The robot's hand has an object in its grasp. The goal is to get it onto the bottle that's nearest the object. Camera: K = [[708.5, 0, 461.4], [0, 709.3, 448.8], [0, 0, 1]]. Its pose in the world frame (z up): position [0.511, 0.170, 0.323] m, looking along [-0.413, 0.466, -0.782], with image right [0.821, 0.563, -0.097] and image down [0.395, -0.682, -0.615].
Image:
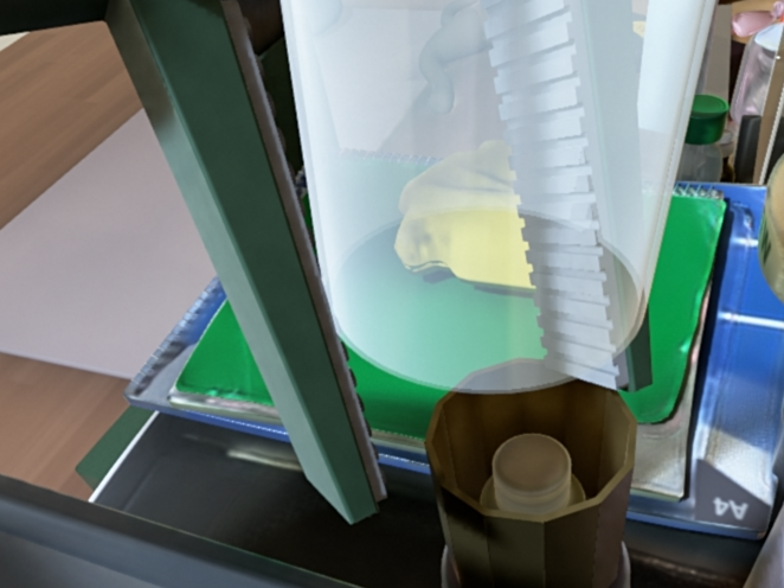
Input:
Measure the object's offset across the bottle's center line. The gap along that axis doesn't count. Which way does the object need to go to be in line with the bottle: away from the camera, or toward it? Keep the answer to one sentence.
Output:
It needs to go away from the camera.
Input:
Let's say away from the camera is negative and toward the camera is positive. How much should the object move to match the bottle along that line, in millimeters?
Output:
-3.0 mm
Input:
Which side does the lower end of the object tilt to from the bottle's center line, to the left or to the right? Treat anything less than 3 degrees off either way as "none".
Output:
left
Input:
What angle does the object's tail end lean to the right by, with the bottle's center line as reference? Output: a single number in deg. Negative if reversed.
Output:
6
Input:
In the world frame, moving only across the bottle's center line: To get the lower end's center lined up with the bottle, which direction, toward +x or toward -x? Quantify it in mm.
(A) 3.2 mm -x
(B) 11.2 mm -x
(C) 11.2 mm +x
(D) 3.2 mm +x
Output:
D
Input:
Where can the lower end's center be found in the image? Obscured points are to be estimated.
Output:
(484, 287)
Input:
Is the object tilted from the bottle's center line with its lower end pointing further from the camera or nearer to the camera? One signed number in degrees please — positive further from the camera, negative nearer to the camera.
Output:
-4
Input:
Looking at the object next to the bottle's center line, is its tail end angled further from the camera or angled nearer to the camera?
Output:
further
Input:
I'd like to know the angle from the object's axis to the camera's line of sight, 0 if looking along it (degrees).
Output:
56 degrees
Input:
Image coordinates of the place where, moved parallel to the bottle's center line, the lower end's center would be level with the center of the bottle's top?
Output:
(499, 445)
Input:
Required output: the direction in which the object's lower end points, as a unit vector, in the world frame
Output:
[-0.04, -0.12, -0.99]
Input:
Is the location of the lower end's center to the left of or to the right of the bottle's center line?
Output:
left
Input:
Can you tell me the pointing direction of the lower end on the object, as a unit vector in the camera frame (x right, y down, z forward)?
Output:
[-0.01, 0.68, 0.74]
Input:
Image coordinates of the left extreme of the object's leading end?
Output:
(326, 285)
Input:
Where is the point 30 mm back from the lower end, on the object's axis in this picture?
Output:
(493, 71)
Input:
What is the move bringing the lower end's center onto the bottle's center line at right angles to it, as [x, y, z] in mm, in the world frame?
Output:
[3.2, 5.8, 0.0]
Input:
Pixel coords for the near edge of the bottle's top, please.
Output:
(536, 521)
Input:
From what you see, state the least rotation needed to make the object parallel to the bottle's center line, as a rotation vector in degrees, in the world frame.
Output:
[7, -2, 0]
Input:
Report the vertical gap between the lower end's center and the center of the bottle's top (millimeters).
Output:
38.0 mm
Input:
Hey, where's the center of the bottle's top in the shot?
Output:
(529, 431)
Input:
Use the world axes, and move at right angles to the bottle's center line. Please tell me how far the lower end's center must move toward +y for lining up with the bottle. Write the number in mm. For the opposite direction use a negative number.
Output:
5.8
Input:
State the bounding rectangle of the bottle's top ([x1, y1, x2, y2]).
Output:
[426, 357, 637, 520]
